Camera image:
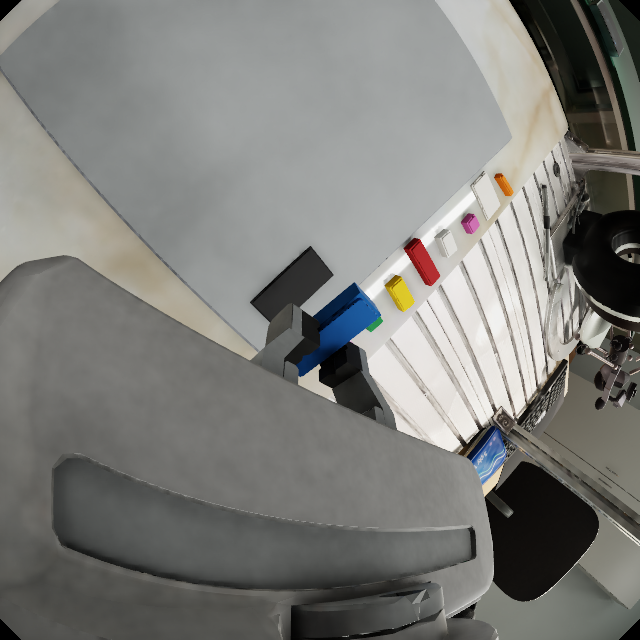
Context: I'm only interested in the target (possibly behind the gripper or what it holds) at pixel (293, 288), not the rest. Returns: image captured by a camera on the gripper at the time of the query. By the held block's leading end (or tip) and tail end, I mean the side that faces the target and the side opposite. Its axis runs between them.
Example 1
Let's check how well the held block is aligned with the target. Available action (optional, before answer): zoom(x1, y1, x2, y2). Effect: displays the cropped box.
zoom(140, 150, 400, 410)
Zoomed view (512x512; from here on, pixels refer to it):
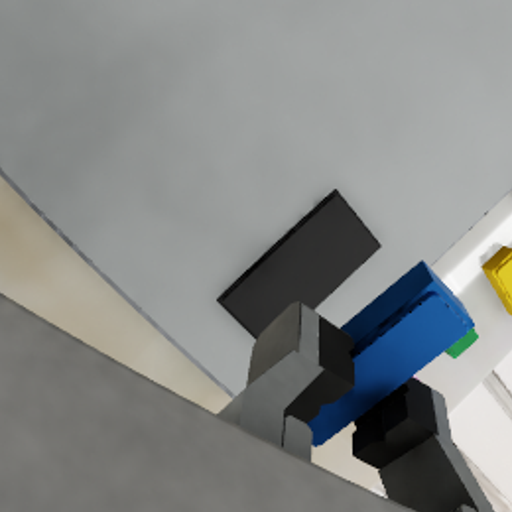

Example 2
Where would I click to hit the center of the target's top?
[303, 273]

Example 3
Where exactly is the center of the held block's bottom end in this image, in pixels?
[363, 347]

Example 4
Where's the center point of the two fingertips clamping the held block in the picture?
[351, 361]

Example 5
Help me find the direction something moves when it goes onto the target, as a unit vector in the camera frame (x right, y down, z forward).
[-0.37, -0.33, 0.87]

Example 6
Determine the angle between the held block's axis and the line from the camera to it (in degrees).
36

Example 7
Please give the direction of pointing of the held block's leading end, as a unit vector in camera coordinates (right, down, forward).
[-0.15, -0.55, 0.82]

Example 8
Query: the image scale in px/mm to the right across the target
2.4

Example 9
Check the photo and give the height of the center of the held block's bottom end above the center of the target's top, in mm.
99.8

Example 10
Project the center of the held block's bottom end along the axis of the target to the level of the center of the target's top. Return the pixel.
[264, 257]

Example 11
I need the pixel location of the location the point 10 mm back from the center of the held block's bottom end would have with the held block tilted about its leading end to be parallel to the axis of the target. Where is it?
[380, 362]

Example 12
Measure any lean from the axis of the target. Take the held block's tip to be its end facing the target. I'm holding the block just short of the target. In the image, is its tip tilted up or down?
Up

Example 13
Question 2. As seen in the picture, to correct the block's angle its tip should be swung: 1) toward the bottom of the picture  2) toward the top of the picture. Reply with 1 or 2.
1

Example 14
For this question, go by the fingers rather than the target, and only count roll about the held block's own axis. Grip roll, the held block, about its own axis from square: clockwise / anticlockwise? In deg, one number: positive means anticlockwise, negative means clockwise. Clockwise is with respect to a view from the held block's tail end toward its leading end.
-8

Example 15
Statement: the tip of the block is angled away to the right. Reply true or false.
true

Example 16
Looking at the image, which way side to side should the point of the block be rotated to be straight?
Left

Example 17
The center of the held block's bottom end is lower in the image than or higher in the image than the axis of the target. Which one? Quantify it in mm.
7.8 mm higher

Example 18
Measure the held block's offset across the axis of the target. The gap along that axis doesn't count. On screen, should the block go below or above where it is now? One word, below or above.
below

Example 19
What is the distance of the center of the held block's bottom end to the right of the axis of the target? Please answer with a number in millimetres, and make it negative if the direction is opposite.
-15.5

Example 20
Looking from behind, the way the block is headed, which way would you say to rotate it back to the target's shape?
Clockwise.

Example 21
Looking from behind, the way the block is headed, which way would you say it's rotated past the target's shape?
Counterclockwise.

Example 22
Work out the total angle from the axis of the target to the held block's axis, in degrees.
18
